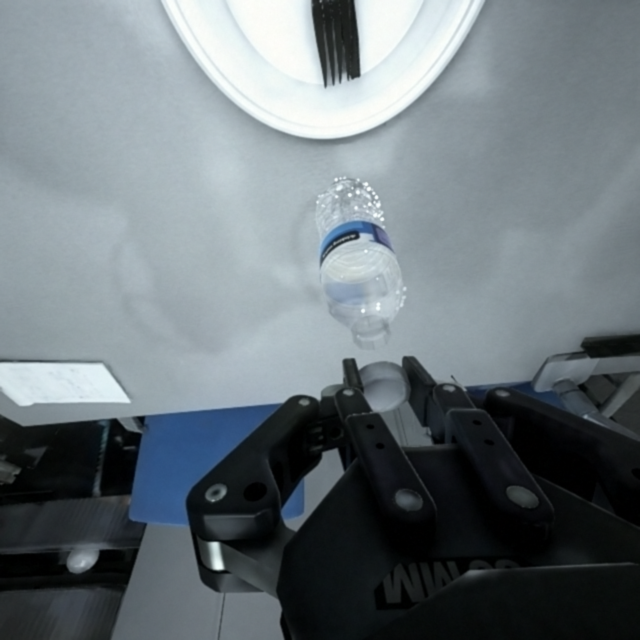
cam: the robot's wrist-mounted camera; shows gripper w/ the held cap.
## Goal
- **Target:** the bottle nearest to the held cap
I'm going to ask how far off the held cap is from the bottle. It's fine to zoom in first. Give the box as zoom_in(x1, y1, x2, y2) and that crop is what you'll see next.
zoom_in(300, 280, 440, 420)
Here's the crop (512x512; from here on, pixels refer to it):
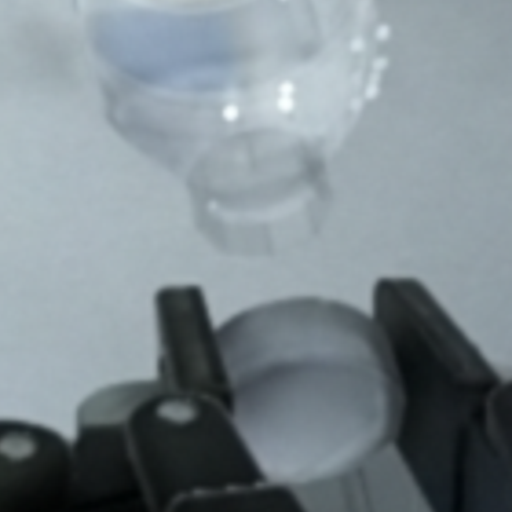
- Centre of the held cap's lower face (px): (291, 360)
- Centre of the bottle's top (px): (263, 215)
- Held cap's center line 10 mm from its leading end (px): (303, 414)
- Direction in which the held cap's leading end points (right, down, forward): [-0.02, -0.63, 0.78]
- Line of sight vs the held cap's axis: 51°
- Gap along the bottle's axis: 31 mm
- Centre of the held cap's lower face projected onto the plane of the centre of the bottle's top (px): (260, 206)
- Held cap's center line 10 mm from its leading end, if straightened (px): (302, 418)
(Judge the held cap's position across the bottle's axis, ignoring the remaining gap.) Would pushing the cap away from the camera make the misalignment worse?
No
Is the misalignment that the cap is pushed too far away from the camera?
No
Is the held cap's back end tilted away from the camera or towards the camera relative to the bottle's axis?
Towards
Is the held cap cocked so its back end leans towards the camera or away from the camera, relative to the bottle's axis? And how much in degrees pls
Towards, 6°
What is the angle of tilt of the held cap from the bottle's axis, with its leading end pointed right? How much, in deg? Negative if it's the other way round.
-1
